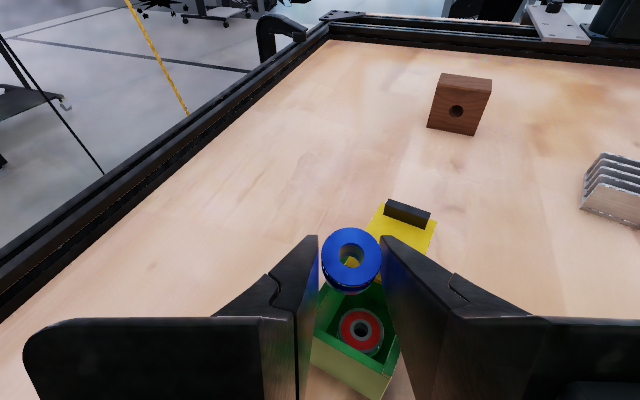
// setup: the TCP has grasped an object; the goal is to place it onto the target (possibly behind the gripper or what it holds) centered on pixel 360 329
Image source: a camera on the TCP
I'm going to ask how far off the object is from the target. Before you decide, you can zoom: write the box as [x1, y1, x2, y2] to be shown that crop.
[280, 200, 480, 400]
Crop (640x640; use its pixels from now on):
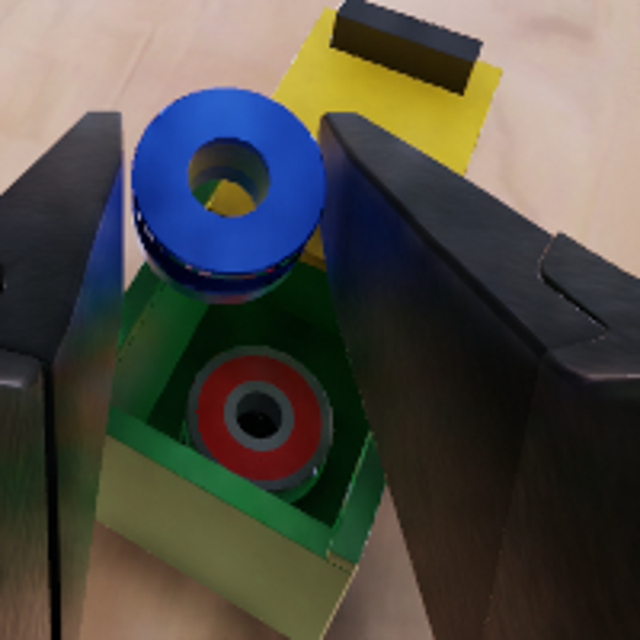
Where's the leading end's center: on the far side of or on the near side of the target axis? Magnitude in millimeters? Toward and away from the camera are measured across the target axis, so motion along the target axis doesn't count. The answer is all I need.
9 mm to the far side
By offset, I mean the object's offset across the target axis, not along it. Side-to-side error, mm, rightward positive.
-8 mm
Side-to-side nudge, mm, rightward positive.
8 mm
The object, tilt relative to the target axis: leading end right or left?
Left
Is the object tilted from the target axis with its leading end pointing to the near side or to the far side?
Far side
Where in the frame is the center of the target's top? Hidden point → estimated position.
[258, 414]
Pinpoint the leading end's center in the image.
[219, 215]
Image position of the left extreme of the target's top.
[185, 399]
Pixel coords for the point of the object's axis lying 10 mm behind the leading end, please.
[226, 188]
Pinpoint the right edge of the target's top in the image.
[334, 429]
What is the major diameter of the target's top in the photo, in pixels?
156
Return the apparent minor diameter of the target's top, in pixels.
140
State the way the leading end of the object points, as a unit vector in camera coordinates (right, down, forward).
[0.02, 0.49, 0.87]
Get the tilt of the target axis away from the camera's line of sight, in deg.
23
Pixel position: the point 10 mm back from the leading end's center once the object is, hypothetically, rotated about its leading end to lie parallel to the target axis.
[224, 163]
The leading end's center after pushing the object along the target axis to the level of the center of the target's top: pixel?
[208, 338]
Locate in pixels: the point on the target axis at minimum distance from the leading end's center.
[280, 298]
